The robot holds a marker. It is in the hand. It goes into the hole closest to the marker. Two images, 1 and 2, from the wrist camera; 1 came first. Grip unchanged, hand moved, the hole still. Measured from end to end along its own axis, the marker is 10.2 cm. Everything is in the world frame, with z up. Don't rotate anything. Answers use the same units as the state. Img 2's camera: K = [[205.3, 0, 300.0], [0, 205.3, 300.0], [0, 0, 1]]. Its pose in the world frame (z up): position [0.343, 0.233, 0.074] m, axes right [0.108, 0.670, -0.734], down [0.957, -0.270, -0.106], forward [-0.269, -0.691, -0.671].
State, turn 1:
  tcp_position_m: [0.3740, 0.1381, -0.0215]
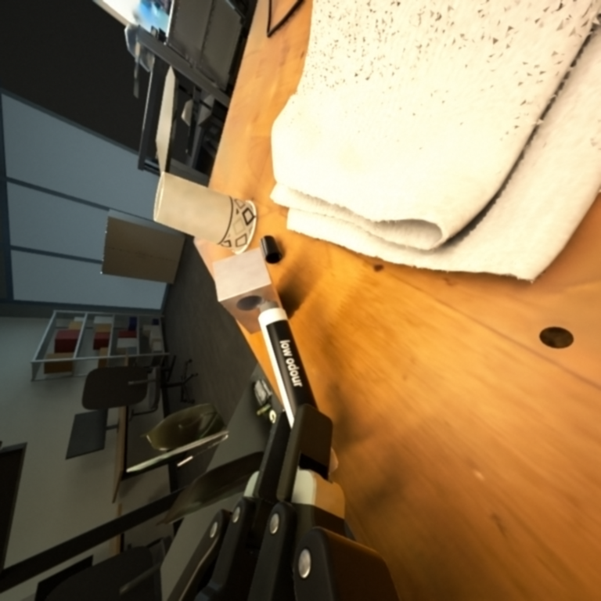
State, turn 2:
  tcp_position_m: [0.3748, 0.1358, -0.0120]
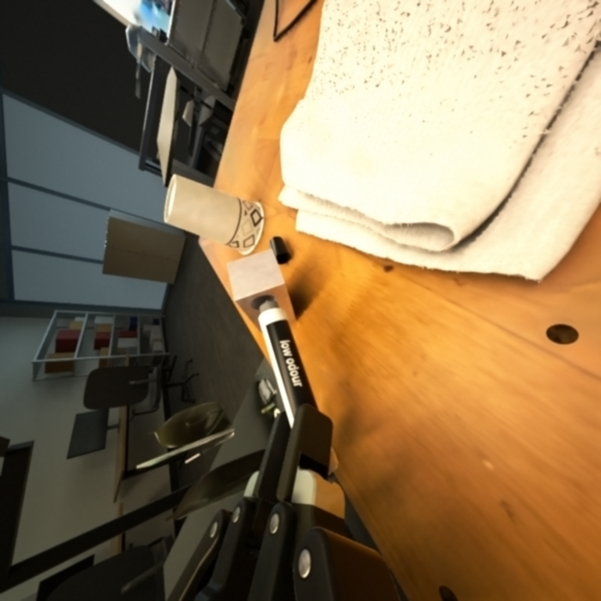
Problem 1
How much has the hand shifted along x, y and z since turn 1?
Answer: [0.0008, -0.0023, 0.0095]

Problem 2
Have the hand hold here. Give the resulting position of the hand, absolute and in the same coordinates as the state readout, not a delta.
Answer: [0.3748, 0.1358, -0.0120]
